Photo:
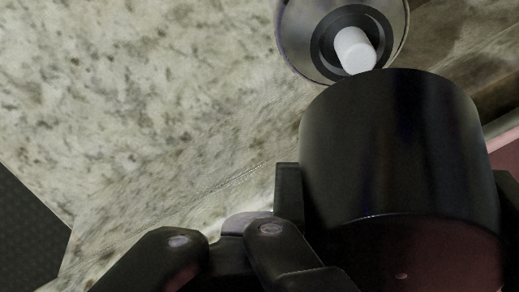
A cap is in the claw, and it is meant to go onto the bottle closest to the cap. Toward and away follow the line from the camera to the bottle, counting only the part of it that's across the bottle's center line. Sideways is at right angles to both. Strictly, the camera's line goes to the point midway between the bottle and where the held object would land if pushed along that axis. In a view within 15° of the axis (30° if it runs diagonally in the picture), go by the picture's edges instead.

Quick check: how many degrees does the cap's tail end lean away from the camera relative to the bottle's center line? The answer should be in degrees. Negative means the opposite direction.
11

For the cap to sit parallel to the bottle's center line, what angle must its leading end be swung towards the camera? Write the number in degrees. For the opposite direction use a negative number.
-11

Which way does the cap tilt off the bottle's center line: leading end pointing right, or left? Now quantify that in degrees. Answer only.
right, 14°

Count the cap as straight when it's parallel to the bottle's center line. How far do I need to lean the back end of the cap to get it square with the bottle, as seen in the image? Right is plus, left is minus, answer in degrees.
14°

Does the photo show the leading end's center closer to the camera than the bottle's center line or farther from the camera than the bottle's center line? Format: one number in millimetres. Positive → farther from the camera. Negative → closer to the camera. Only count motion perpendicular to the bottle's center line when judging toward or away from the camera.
8.2

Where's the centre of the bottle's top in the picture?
(360, 61)

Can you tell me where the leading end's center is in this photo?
(386, 134)

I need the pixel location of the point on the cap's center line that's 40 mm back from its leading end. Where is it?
(399, 252)

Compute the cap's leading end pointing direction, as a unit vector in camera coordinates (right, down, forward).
[0.07, -0.74, 0.66]

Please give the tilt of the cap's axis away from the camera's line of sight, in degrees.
47°

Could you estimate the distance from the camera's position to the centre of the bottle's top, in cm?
20.3 cm

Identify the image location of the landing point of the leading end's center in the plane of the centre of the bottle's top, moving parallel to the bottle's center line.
(362, 84)

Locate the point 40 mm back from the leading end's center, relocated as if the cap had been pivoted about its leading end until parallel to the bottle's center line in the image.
(428, 219)
